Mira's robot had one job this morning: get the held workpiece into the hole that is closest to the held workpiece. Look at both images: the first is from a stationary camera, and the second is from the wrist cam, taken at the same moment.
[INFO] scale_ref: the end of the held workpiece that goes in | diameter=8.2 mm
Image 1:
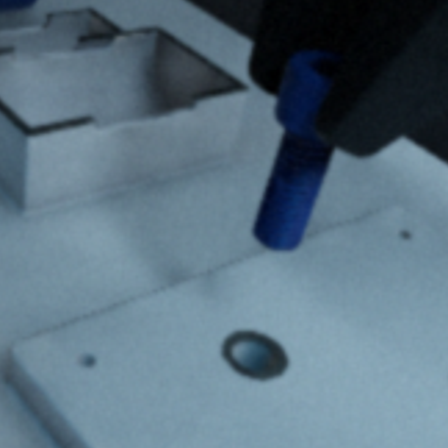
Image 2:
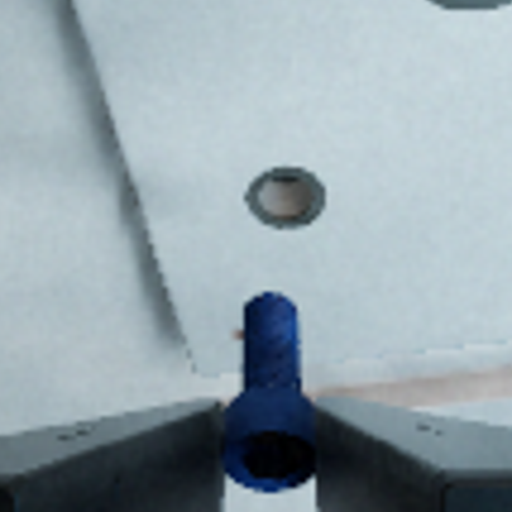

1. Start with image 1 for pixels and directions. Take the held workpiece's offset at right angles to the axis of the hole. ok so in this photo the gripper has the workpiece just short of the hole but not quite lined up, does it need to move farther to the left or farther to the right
farther to the right
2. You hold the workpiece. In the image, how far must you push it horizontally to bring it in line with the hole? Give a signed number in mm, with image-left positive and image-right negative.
-3 mm
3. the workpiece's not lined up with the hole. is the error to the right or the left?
to the left
